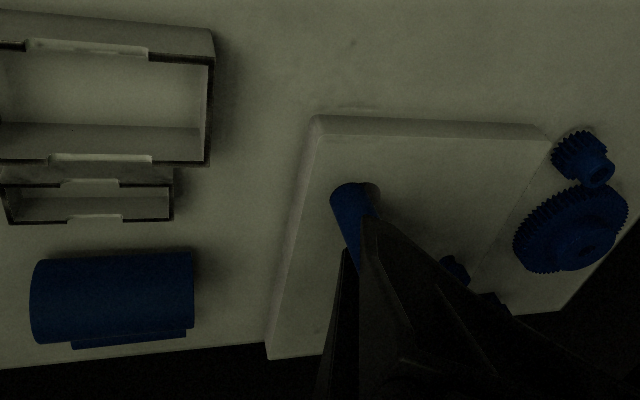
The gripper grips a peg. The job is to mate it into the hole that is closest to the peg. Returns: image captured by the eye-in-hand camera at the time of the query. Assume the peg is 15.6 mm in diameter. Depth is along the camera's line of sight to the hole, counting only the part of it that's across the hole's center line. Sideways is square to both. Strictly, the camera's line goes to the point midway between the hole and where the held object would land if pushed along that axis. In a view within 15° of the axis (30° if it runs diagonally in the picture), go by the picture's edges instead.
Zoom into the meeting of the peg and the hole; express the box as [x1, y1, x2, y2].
[290, 130, 400, 240]
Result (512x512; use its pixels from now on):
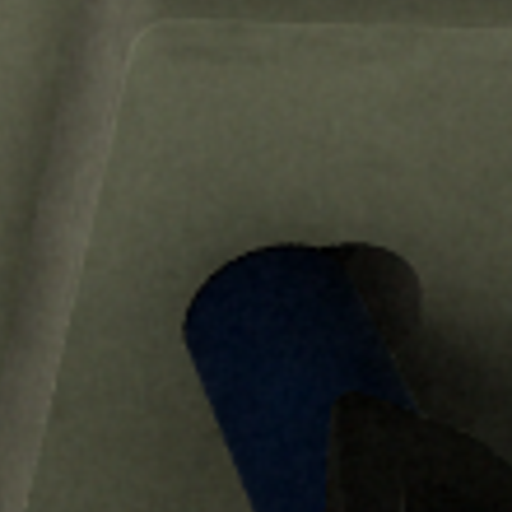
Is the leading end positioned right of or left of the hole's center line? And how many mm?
4.6 mm left
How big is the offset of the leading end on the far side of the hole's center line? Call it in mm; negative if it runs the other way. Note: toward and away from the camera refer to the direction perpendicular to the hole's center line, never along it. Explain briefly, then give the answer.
Leading end at [267, 310], hole at [329, 320]
Gap along the axis ≈ 0.5 mm
Pushed straight in, it lands at [266, 306]
Its miss has a component of 38.1 px closer to the camera
Scale that way ≈ 7.92 px/mm
Offset = 38.1 / 7.92 = 4.8 mm
So: -4.8
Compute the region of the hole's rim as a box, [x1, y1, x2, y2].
[235, 244, 421, 391]
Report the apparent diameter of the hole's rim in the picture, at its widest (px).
195
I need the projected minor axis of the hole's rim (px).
134
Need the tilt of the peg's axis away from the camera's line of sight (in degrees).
45
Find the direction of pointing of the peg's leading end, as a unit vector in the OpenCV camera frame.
[-0.25, -0.65, 0.72]
